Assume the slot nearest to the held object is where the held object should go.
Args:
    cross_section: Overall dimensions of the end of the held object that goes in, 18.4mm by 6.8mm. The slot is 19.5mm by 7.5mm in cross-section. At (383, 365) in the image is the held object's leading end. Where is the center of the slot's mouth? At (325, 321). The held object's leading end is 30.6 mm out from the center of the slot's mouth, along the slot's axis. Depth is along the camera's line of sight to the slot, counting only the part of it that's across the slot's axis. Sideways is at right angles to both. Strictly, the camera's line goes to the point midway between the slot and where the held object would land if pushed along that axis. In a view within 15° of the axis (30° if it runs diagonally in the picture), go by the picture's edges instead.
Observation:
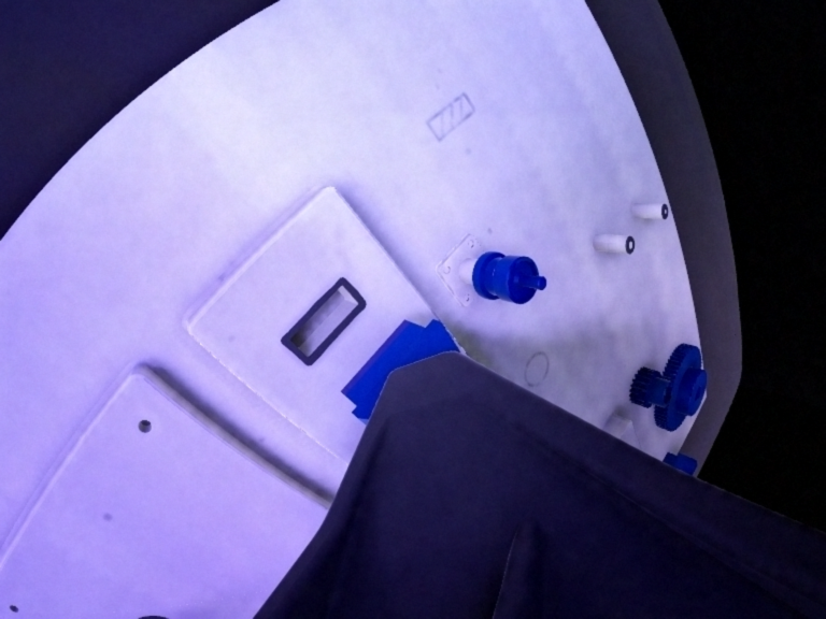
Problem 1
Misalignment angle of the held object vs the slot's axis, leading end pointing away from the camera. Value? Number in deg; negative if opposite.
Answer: -1
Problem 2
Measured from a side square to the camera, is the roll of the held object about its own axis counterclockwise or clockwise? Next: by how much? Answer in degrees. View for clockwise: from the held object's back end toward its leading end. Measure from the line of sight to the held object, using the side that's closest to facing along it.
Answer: 12 degrees clockwise
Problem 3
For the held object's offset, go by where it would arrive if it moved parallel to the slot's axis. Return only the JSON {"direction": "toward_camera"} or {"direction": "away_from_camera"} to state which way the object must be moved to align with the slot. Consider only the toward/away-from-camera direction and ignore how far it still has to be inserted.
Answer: {"direction": "toward_camera"}
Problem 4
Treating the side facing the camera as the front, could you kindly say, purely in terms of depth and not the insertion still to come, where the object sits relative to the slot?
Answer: Behind it
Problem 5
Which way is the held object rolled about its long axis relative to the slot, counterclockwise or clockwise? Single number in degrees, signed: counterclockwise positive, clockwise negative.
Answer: 1
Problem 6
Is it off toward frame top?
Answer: No
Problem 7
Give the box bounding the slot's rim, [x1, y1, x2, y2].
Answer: [289, 284, 360, 358]
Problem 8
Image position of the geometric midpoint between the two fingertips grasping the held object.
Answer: (444, 382)
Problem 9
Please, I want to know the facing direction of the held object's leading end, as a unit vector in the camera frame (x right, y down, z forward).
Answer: [-0.53, -0.18, 0.83]
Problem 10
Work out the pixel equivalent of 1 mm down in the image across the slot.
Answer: 3.9
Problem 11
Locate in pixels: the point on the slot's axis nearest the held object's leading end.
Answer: (379, 353)
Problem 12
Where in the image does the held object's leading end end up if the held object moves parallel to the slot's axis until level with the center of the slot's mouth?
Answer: (329, 331)
